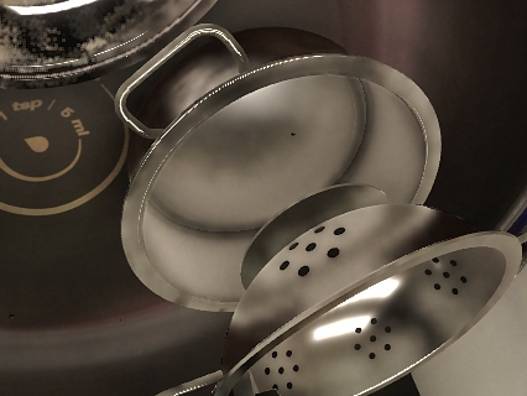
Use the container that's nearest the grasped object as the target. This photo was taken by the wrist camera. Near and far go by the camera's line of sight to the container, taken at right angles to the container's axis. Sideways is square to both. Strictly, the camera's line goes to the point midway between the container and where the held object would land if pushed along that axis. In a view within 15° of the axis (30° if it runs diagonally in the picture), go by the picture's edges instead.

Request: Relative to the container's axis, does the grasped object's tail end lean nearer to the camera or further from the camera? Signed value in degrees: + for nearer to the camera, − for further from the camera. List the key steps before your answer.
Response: If it were straight, the grasped object would be seen about 59° from end-on
It's seen about 59° from end-on
Its tail end leans 59 - 59 = 0°
Final answer: 0

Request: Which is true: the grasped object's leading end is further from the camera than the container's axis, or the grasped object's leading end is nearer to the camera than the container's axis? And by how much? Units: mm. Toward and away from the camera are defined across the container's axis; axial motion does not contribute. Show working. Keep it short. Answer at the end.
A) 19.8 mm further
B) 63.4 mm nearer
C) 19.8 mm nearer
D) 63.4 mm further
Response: Leading end at (320, 249), container at (298, 217)
Gap along the axis ≈ 1.1 mm
Pushed straight in, it lands at (318, 247)
Its miss has a component of 35.6 px further from the camera
Scale that way ≈ 1.8 px/mm
Offset = 35.6 / 1.8 = 19.8 mm
Final answer: A

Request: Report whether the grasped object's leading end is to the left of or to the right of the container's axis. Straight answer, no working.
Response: Right

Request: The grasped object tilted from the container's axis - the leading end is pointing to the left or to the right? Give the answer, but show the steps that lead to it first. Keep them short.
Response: Leading end at (320, 249)
30 mm back along its center line: (362, 326)
If it were straight, that would be at (359, 328)
The difference has a component of 3.8 px to the right
At about 3.37 px/mm, that's 3.8 / 3.37 = 1.1 mm
Its tail end leans asin(1.1 / 30) = 2° that way, so its leading end points to the left
Final answer: Left
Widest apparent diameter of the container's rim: 308 px
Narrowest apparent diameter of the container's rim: 201 px
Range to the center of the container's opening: 11.5 cm
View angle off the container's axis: 54 degrees
